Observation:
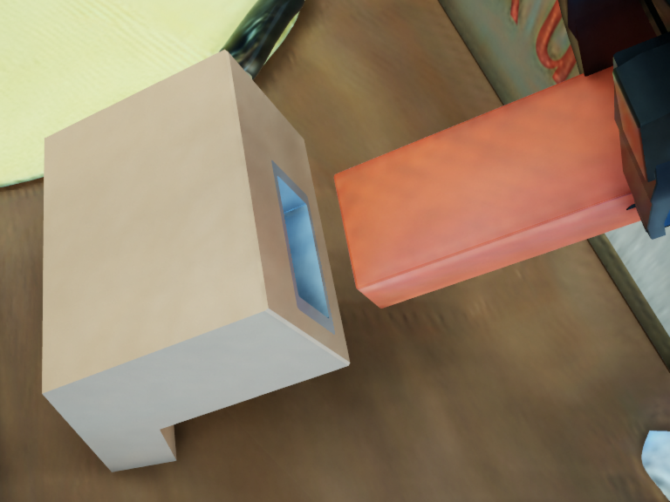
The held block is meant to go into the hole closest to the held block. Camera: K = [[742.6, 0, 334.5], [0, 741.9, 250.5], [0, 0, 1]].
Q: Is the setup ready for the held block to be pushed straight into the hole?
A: Not yet. Shift the held block 0.003 m toward the top of the picture and 0.003 m toward the viewer. Then slide it straight in.

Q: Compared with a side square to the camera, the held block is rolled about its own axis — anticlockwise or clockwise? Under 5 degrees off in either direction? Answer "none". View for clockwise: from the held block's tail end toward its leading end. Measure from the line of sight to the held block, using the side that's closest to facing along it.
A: Clockwise

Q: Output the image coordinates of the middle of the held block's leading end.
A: (356, 241)

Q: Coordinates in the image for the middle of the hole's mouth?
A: (303, 246)

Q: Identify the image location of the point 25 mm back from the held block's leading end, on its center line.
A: (465, 200)

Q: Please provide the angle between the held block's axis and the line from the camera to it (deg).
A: 74 degrees

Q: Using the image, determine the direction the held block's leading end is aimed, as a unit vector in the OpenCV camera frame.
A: [-0.89, 0.33, 0.30]

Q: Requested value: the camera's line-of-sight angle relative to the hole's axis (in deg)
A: 72 degrees

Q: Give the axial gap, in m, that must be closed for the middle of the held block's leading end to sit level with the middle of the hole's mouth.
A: 0.011 m

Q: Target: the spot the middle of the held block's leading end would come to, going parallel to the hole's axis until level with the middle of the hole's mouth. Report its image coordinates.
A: (312, 258)

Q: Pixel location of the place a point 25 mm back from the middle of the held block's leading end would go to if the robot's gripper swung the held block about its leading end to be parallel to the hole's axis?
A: (465, 199)

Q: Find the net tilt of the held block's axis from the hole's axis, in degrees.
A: 2 degrees
